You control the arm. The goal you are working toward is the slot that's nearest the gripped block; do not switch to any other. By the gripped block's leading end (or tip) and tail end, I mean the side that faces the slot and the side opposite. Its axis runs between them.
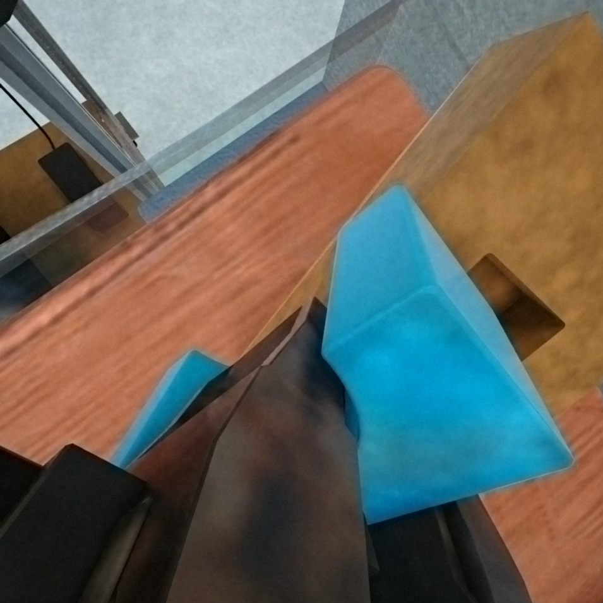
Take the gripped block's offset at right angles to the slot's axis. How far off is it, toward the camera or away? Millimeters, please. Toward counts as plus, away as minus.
+28.3 mm
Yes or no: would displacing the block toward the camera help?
No
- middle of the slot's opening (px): (427, 381)
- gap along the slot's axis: 8.3 mm
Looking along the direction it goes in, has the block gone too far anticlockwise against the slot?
No
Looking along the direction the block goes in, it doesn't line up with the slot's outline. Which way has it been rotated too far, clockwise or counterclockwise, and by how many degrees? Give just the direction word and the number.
clockwise 10.0
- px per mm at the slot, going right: 4.0
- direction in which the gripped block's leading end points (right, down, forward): [0.09, -0.59, 0.80]
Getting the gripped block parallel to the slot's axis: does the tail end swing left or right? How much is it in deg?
right, 11.3 degrees
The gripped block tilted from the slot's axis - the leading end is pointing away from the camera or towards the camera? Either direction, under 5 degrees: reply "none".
none
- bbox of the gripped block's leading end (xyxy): [167, 179, 495, 435]
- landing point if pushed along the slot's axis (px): (309, 322)
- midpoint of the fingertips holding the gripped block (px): (319, 393)
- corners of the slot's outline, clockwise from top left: (304, 431), (489, 250), (567, 325), (386, 469)
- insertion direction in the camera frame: [-0.09, -0.52, 0.85]
